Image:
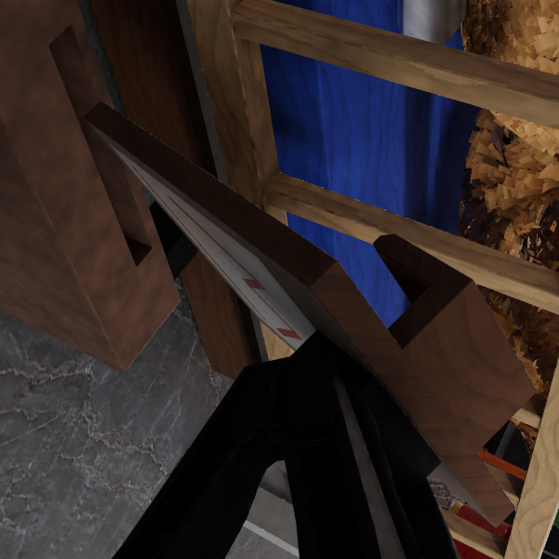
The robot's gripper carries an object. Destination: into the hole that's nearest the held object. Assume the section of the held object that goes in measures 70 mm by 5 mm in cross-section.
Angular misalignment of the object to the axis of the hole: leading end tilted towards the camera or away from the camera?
Away
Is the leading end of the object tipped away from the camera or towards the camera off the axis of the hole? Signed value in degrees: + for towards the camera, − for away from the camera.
-28
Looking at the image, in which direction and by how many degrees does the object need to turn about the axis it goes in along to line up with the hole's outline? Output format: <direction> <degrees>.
clockwise 11
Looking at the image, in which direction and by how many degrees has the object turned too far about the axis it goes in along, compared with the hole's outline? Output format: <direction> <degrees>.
counterclockwise 11
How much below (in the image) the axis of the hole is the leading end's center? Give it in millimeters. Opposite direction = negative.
6.0
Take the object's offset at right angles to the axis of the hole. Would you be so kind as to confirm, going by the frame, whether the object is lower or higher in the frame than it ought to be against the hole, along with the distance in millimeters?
Lower, 6.0 mm
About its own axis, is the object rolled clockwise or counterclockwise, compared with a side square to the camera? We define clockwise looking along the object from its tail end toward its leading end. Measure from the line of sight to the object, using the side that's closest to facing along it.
Clockwise
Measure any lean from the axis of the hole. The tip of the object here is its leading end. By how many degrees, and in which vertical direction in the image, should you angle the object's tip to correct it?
9° down
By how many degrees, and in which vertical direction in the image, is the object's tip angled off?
9° up
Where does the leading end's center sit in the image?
(189, 222)
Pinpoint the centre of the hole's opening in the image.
(108, 161)
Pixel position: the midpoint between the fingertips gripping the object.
(339, 431)
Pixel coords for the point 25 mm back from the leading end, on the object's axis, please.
(243, 266)
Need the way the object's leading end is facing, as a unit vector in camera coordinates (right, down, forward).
[-0.48, -0.41, 0.78]
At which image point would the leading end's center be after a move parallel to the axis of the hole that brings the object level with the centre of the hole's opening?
(98, 185)
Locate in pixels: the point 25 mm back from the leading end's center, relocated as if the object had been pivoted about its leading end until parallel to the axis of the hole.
(285, 261)
